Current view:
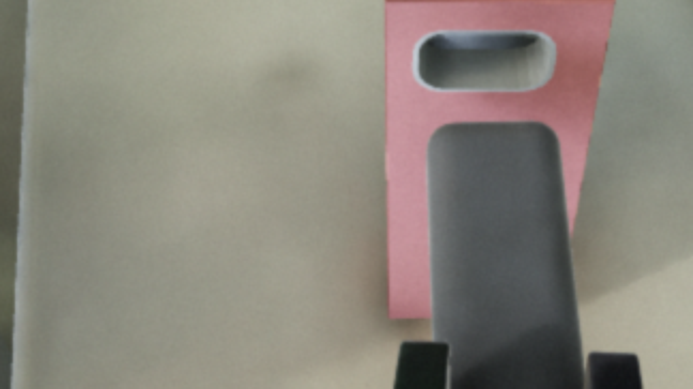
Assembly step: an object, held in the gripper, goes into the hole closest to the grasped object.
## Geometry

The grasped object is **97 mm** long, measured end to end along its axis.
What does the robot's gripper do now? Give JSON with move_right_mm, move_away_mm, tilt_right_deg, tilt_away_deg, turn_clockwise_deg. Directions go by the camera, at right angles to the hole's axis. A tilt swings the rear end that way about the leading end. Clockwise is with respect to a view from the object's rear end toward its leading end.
{"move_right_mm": -0.2, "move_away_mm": -3.1, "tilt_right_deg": 0, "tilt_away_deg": -11, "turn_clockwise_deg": 0}
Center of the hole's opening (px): (484, 61)
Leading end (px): (491, 130)
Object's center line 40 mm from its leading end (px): (506, 342)
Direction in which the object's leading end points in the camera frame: [-0.08, -0.84, 0.54]
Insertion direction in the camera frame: [-0.08, -0.72, 0.69]
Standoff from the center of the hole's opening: 14.7 mm
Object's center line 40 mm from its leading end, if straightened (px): (507, 321)
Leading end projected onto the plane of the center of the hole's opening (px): (486, 73)
